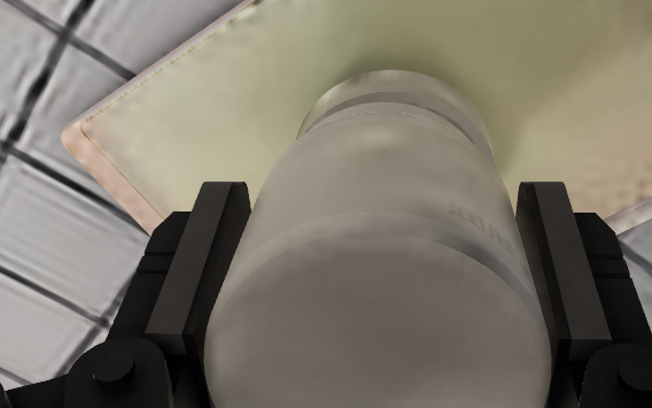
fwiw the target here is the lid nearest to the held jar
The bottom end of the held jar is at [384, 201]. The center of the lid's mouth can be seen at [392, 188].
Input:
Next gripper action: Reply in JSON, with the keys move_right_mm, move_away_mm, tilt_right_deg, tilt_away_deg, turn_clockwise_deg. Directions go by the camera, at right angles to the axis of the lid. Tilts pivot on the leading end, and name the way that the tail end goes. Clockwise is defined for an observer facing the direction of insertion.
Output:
{"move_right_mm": 1.5, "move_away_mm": 7.2, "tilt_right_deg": 1, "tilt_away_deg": 5, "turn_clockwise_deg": 0}
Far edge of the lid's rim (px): [390, 265]
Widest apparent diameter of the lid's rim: 190 px
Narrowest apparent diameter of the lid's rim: 163 px
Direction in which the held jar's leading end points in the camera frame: [0.05, -0.42, 0.90]
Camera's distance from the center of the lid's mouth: 16.7 cm
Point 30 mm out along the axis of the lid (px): [391, 269]
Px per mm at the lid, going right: 4.5
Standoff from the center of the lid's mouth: 17.2 mm
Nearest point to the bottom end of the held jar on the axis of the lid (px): [391, 231]
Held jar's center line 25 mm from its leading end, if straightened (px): [382, 279]
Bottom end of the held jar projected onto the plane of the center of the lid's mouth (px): [385, 159]
